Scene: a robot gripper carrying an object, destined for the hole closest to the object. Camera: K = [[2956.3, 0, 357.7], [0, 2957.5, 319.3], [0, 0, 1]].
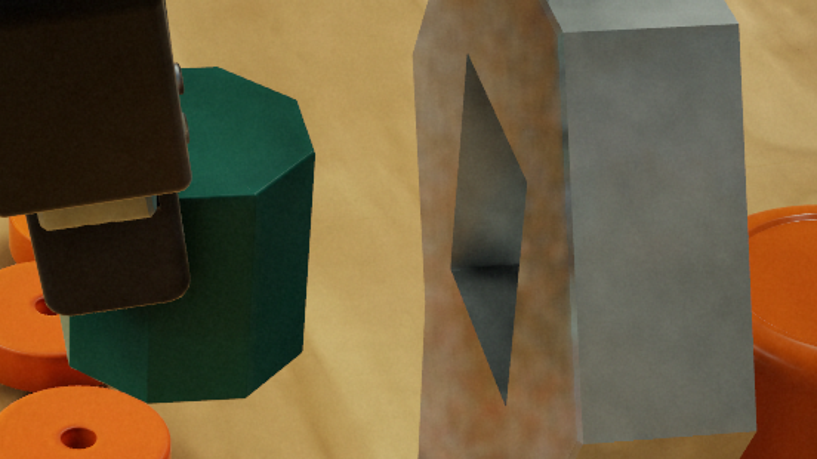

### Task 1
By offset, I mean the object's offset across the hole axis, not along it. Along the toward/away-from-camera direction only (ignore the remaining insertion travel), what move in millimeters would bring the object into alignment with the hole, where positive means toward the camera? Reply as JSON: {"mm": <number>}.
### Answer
{"mm": 3}
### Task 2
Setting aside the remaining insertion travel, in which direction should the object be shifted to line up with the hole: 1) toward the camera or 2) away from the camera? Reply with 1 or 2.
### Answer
1
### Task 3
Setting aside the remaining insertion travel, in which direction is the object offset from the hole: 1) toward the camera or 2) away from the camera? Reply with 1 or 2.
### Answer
2
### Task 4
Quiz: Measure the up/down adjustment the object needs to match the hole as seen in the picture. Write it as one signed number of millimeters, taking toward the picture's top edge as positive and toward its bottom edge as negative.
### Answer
-2 mm
